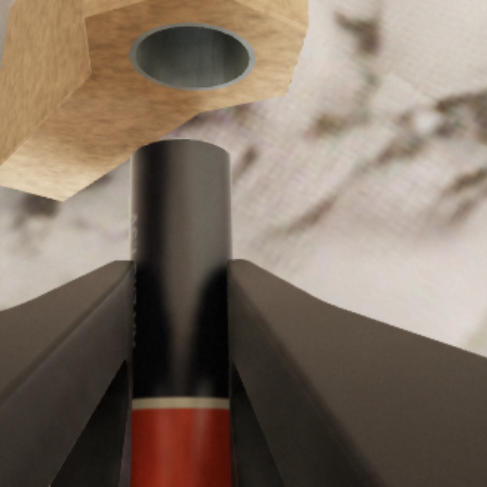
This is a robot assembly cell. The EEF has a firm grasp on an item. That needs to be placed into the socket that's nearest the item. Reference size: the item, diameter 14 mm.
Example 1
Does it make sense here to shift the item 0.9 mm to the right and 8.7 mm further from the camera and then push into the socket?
No. That move goes the wrong way. Swing the item's back end 3° to the left and 4° nearer to the camera, pivoting on its leading end. Move the item 0.9 mm to the right and 8.7 mm nearer to the camera. Then slide it straight in.
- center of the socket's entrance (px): [192, 59]
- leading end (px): [180, 155]
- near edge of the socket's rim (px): [194, 26]
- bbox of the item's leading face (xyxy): [130, 136, 231, 172]
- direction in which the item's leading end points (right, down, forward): [0.00, -0.95, 0.30]
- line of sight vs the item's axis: 69°
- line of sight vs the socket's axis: 58°
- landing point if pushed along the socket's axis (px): [184, 91]
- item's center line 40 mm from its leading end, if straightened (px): [163, 454]
